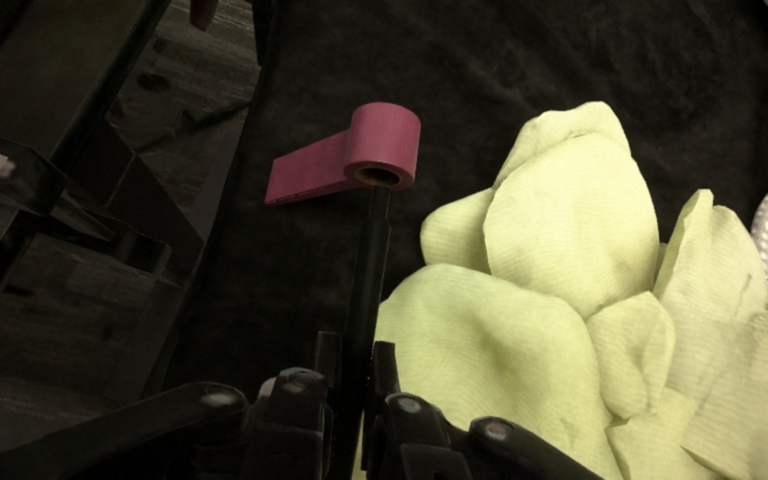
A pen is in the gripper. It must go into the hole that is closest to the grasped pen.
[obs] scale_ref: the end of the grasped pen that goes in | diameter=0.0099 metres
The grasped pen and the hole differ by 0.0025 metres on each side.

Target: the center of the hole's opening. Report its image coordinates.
[378, 177]

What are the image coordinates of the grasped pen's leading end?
[382, 188]

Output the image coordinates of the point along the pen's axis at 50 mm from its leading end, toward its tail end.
[359, 336]

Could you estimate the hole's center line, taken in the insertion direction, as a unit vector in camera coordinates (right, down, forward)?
[0.13, -0.95, 0.28]

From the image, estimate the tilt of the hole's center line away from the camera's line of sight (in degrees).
66 degrees

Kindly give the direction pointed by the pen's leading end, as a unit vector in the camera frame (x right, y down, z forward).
[0.15, -0.98, 0.14]

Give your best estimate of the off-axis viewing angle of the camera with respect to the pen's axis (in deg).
75 degrees

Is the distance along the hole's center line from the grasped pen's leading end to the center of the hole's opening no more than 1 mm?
No

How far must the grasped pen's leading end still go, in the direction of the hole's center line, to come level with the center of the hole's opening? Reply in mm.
5 mm

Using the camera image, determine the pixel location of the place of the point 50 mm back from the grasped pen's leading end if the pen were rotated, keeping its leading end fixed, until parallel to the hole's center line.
[360, 336]

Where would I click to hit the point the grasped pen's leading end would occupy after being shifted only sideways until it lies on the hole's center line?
[376, 189]

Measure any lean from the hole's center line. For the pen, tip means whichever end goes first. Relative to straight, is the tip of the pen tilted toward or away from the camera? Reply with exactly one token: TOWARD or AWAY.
TOWARD

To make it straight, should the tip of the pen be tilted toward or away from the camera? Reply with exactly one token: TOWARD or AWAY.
AWAY

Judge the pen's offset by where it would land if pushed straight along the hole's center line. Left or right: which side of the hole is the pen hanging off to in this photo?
right

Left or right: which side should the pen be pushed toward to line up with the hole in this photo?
left
